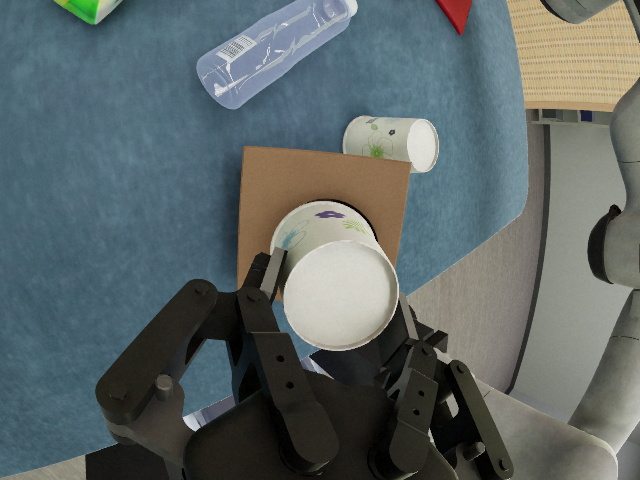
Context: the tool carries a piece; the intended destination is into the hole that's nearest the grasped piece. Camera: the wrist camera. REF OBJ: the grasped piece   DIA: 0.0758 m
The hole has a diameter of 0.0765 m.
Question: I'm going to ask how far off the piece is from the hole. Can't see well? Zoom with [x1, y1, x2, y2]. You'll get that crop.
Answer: [200, 110, 450, 360]
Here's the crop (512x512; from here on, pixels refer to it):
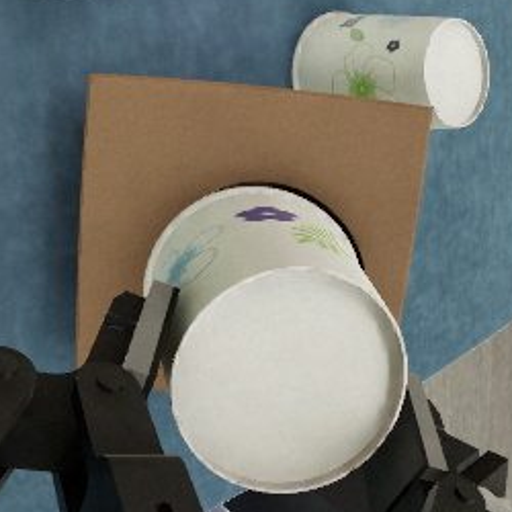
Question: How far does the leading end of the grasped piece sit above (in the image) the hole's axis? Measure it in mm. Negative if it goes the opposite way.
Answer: 0
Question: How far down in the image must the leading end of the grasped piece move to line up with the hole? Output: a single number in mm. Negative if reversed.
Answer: 0
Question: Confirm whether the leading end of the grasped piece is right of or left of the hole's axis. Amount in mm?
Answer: 0 mm
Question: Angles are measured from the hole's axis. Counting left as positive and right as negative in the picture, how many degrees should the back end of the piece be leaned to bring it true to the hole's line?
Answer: 16°
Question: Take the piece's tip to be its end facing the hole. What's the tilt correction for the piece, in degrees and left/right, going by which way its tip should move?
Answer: 16° right
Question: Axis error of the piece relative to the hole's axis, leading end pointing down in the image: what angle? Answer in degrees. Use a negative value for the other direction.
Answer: 2
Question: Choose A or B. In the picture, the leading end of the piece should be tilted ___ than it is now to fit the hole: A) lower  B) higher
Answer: B
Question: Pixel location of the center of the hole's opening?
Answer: (261, 283)
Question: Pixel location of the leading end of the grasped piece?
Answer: (253, 294)
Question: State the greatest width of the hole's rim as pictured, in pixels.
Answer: 206 px
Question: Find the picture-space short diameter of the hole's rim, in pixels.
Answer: 192 px
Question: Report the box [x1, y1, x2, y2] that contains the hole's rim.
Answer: [162, 181, 365, 377]
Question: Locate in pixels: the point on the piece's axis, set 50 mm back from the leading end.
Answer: (271, 338)
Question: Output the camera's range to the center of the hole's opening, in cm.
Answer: 23.2 cm
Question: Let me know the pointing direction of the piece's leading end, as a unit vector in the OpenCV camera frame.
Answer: [-0.09, -0.19, 0.98]
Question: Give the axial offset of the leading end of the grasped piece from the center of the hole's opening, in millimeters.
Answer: 15 mm
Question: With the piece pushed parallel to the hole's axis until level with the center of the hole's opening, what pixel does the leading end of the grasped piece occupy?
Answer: (260, 282)
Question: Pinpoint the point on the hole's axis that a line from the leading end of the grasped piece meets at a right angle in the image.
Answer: (253, 294)
